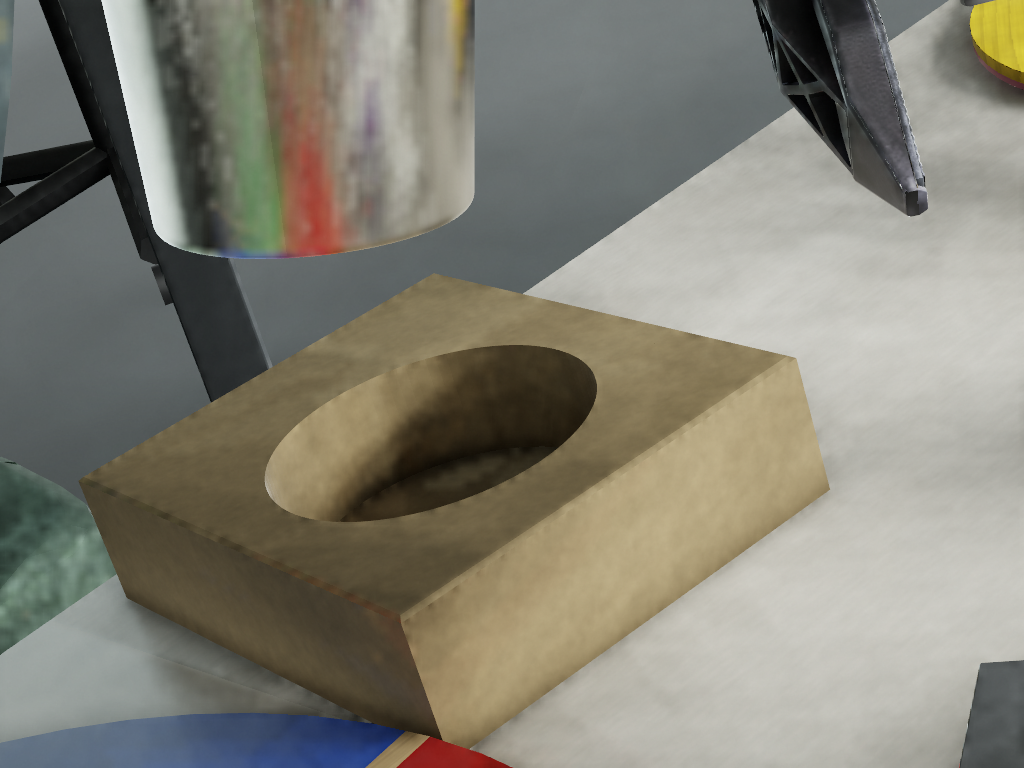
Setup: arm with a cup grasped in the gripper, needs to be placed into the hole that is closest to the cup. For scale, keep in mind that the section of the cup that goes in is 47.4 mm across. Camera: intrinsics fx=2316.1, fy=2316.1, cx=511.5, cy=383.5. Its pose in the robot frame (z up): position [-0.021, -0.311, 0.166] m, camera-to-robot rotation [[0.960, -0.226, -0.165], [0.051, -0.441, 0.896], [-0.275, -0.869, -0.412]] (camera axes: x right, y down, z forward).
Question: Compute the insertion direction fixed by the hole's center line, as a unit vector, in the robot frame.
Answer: [0.00, 0.00, -1.00]
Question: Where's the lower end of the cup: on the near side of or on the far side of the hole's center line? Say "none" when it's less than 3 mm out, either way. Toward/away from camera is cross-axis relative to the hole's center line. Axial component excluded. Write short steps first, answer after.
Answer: Lower end at [315, 214], hole at [429, 428]
Gap along the axis ≈ 38.5 mm
Pushed straight in, it lands at [397, 452]
Its miss has a component of 12.2 px to the near side
Scale that way ≈ 2.88 px/mm
Offset = 12.2 / 2.88 = 4.2 mm
Final answer: near side
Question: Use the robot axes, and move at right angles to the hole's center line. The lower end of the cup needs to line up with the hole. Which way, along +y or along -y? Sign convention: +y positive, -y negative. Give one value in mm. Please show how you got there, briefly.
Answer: Move right ≈ 5.6 mm, along [0.97, 0.23, 0.00]
Move to the far side ≈ 4.3 mm, along [-0.23, 0.97, 0.00]
y: 5.6 × 0.23 + 4.3 × 0.97 = 5.5 mm
Final answer: 5.5
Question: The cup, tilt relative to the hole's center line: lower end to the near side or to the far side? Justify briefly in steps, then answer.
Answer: If it were straight, the cup would be seen about 71° from end-on
It's seen about 75° from end-on
Its back end leans 75 - 71 = 4° to the far side, so its lower end points to the near side
Final answer: near side
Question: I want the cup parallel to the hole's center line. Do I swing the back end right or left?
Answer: left
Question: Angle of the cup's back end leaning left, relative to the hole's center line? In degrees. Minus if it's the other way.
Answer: -12
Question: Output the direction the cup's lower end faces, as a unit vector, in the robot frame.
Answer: [-0.19, -0.11, -0.98]
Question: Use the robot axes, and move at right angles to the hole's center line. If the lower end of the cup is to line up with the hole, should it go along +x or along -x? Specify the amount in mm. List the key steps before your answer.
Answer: Move right ≈ 5.6 mm, along [0.97, 0.23, 0.00]
Move to the far side ≈ 4.3 mm, along [-0.23, 0.97, 0.00]
x: 5.6 × 0.97 + 4.3 × -0.23 = 4.4 mm
Final answer: +x, 4.4 mm
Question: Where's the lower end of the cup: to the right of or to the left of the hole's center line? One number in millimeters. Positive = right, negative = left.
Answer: -5.6
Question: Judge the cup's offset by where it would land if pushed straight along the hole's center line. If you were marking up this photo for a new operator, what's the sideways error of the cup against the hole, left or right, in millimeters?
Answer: Left, 5.6 mm
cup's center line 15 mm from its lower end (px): [303, 108]
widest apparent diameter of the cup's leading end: 322 px
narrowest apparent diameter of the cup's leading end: 83 px
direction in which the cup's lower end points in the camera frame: [0.08, 0.94, 0.33]
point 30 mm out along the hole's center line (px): [368, 246]
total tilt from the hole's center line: 13 deg
